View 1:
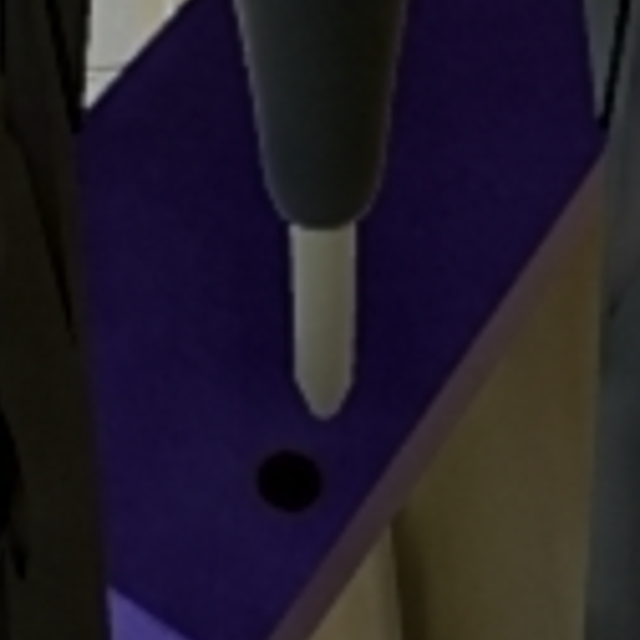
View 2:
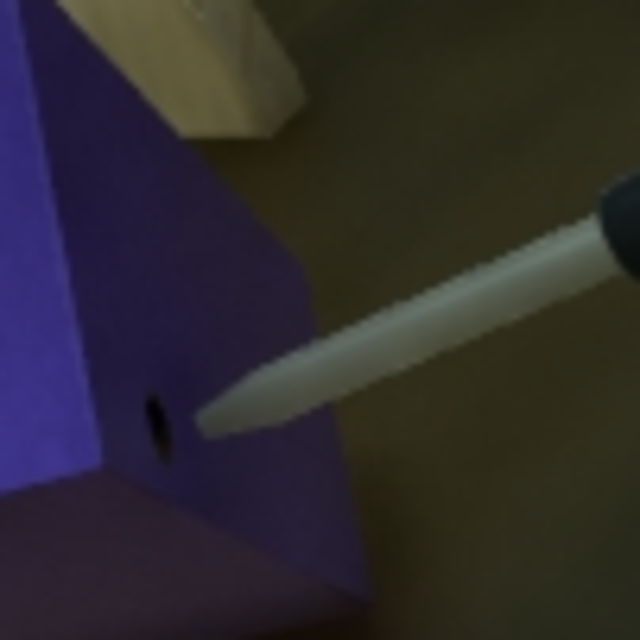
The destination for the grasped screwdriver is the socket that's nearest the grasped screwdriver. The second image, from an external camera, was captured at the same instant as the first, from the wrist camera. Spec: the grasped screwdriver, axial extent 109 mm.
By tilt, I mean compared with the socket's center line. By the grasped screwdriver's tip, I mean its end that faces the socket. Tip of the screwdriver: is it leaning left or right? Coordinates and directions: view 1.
Right.
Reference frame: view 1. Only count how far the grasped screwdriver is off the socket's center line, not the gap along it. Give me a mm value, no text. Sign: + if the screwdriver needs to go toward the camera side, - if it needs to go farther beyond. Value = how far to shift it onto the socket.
7.1
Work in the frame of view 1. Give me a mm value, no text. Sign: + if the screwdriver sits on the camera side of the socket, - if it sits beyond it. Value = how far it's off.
-7.1
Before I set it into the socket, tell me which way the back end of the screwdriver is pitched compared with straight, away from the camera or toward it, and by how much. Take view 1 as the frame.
Toward the camera by 5°
